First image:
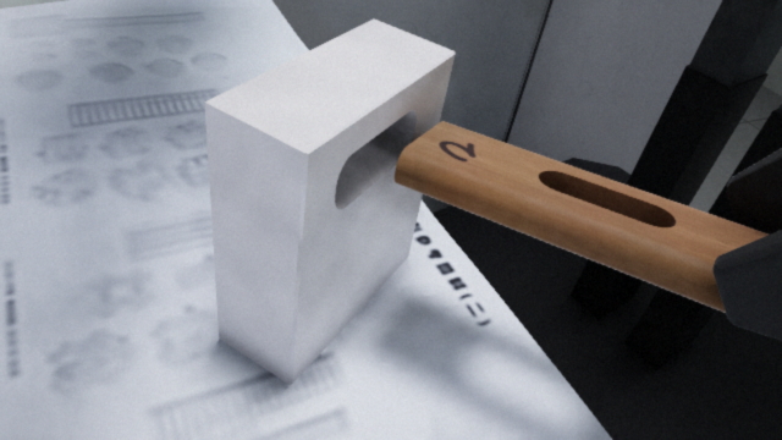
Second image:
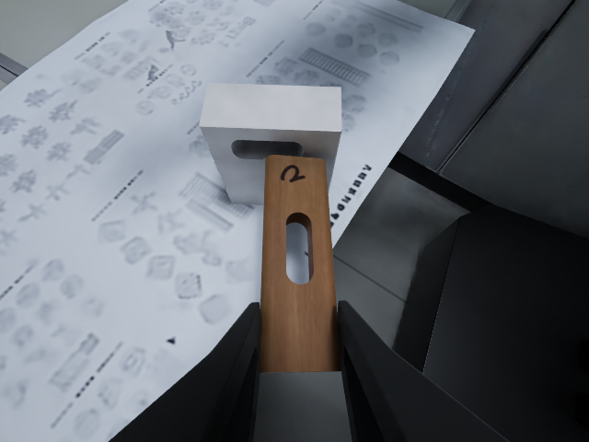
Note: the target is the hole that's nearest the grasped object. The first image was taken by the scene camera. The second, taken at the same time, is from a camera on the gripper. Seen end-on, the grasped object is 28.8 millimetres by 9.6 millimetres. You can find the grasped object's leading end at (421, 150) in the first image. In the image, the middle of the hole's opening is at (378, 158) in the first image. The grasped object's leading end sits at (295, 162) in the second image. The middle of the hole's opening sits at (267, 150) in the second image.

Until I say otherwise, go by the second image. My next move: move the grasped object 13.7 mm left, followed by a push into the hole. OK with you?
Not yet. Swing the grasped object's rear end 3.1° left and 3.6° away from the camera, pivoting on its leading end. Roll it 8.2° counterclockwise, as seen from its rear end. Then make that move, and guide it straight in.

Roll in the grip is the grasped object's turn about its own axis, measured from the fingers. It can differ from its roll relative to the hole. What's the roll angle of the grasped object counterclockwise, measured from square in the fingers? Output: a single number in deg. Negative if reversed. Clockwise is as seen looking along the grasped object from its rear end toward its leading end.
-9.3
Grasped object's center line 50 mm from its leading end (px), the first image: (622, 224)
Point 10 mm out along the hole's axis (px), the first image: (415, 176)
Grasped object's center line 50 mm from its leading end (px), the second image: (297, 263)
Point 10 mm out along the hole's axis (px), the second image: (265, 168)
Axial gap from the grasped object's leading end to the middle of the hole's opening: 4.4 mm
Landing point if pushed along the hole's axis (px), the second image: (296, 155)
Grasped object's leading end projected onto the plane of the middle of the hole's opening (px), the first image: (406, 143)

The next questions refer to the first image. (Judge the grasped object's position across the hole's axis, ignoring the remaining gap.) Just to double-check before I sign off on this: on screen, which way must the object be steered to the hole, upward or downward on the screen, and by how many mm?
Downward, 6.0 mm

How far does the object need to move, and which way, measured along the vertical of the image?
6.0 mm toward the bottom

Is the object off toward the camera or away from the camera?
away from the camera

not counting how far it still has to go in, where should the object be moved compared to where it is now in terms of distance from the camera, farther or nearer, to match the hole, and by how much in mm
nearer, 12.4 mm
